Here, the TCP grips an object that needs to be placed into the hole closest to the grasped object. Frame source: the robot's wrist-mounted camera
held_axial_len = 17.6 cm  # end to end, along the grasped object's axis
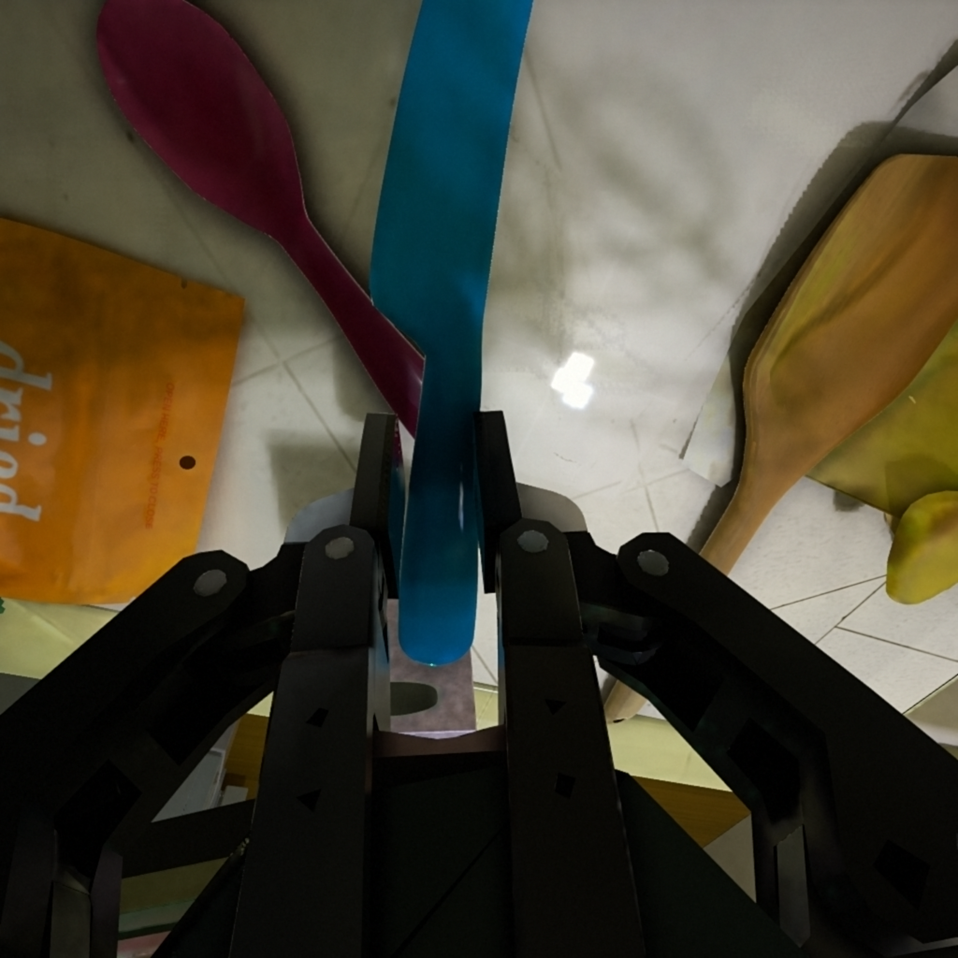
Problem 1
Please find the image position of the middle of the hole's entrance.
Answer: [394, 698]

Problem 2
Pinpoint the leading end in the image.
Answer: [435, 661]

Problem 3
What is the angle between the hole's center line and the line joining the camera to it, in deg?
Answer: 33.1

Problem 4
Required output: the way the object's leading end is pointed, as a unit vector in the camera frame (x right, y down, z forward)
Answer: [-0.08, 0.85, 0.52]

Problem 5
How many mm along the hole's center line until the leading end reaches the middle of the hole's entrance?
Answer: 13 mm

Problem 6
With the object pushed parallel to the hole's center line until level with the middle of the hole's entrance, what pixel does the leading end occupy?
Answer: [434, 685]

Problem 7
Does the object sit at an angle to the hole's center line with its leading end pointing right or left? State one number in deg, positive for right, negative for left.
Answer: -0.4

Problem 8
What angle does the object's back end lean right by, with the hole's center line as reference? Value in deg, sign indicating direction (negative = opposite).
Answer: +0.4

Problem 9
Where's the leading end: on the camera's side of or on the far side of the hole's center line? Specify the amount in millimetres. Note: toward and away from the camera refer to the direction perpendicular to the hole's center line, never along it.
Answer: 4 mm to the far side

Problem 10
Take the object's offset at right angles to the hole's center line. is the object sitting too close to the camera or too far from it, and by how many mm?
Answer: too far from the camera, 4 mm

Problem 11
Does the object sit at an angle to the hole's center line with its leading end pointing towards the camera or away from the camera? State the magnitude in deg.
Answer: 3.6° towards

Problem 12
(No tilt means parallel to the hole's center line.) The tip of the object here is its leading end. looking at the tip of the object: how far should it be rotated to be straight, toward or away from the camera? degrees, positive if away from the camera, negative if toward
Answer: +3.6°
